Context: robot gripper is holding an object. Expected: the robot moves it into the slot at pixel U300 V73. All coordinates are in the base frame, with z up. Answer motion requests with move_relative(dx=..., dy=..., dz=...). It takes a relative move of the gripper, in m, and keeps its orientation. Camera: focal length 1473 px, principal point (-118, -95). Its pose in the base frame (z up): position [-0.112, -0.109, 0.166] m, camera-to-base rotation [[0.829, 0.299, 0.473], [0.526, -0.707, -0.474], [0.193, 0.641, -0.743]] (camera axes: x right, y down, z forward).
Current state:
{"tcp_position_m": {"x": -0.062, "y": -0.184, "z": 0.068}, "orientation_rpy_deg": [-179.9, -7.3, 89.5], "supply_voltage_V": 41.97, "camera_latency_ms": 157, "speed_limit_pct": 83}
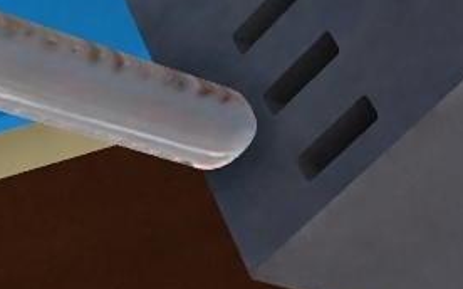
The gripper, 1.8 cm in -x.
move_relative(dx=-0.018, dy=0.000, dz=0.000)
